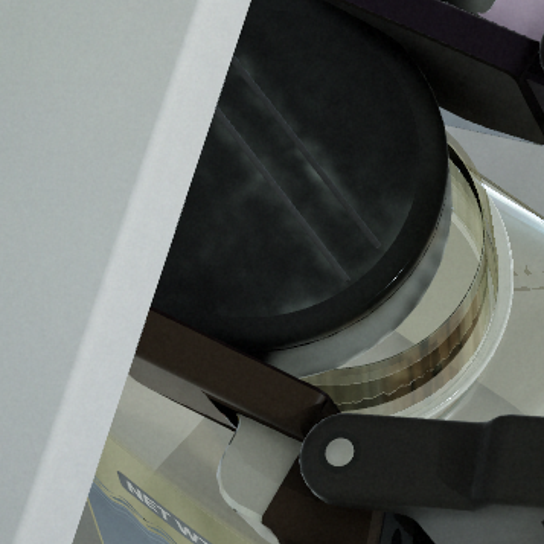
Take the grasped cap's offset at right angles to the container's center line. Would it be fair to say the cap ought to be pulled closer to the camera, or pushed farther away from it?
pulled
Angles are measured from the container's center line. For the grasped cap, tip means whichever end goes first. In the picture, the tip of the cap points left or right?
right
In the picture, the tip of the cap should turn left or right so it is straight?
left
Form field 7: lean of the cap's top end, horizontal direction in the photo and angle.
Left, 3°
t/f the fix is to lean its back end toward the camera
false
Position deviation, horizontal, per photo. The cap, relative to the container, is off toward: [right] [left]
Left
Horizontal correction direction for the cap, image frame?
right
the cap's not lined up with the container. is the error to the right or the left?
to the left
